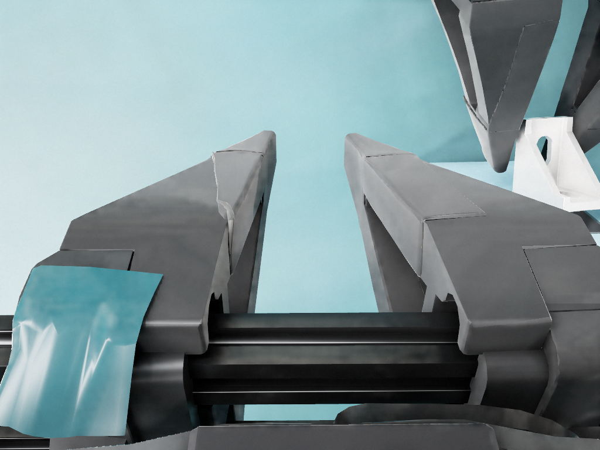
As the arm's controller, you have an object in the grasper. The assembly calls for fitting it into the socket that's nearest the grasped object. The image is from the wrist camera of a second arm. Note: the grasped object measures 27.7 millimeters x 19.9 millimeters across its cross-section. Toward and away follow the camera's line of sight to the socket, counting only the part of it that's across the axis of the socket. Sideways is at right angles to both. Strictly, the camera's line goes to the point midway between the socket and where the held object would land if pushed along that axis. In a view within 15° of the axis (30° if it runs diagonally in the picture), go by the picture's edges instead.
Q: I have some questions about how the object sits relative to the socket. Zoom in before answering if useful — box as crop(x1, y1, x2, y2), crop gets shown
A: crop(430, 100, 600, 270)
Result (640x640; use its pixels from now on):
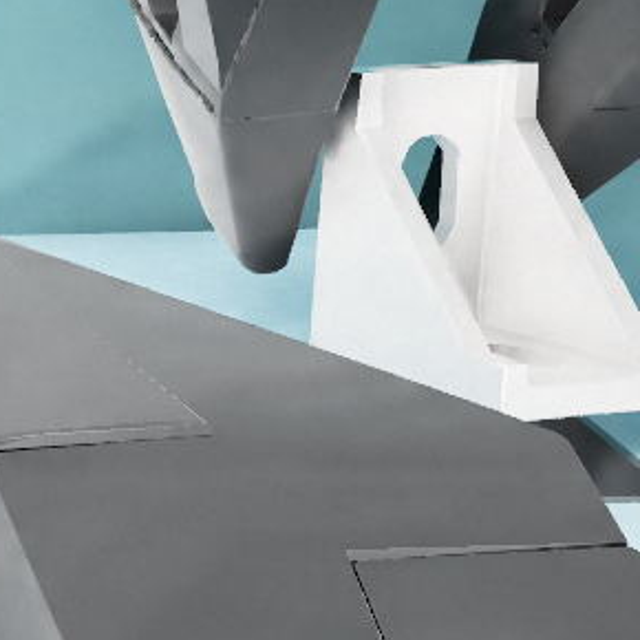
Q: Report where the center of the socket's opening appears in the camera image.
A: (471, 433)
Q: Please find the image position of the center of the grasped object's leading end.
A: (492, 382)
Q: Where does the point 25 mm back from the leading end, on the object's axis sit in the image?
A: (513, 104)
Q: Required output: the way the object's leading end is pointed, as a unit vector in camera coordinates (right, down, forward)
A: [0.03, 0.97, 0.25]
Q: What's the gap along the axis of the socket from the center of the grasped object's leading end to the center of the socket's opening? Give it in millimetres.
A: 6 mm
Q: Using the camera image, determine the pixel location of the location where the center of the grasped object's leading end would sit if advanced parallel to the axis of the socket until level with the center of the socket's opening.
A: (482, 443)
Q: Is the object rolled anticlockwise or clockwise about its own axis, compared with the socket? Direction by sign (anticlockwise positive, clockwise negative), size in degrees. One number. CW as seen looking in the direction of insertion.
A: 13
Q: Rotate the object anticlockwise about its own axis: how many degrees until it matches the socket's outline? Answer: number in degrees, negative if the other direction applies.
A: -13
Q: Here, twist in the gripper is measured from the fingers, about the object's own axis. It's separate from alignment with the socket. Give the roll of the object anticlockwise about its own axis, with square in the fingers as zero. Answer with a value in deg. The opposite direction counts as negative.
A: 11
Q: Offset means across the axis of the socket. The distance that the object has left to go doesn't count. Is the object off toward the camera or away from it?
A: toward
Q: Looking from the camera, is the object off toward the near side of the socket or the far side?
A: Near side
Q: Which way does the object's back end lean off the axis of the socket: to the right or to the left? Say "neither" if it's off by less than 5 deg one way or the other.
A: neither
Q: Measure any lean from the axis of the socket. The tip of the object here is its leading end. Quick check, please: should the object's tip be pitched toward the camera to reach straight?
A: No
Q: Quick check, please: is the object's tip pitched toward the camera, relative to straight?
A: Yes
